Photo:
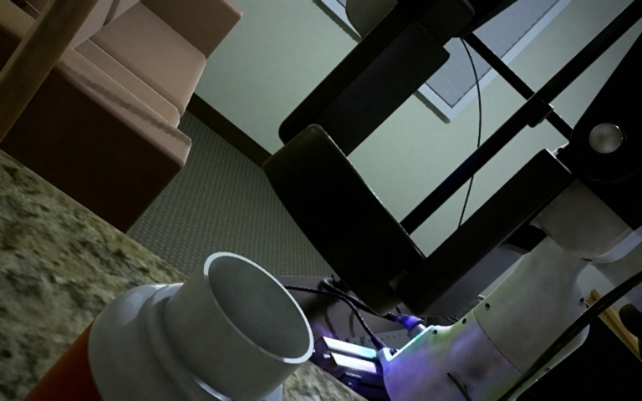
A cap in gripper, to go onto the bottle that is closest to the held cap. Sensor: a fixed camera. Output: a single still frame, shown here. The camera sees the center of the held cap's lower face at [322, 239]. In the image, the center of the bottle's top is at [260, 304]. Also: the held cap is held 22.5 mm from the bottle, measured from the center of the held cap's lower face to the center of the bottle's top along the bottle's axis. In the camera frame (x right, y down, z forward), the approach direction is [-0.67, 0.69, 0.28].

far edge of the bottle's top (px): [281, 283]
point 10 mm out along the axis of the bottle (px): [289, 275]
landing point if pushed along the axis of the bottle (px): [252, 309]
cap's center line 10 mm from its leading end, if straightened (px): [355, 206]
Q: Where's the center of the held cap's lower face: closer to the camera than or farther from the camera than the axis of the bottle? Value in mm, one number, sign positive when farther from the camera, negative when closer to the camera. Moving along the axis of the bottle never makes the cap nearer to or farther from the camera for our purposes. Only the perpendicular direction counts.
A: -4.2
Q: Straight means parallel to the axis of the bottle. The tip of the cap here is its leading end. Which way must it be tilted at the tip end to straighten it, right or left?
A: right
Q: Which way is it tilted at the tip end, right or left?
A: left
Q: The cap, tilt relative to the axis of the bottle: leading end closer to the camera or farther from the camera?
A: closer
